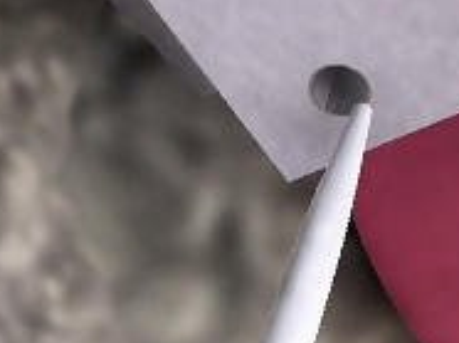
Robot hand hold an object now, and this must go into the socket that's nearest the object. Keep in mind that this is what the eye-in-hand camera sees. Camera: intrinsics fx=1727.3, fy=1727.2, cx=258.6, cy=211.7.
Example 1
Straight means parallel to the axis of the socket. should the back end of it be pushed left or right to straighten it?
right

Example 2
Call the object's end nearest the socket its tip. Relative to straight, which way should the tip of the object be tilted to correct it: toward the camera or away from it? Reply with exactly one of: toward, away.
away

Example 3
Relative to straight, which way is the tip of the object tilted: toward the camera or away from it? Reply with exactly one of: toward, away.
toward

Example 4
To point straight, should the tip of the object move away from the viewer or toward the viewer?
away

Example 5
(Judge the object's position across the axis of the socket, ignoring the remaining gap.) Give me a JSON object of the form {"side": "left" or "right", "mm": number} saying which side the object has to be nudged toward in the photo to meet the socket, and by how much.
{"side": "left", "mm": 4}

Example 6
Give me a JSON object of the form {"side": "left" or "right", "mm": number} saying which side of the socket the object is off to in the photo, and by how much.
{"side": "right", "mm": 4}

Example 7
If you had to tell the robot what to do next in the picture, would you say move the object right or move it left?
I'd say move it left.
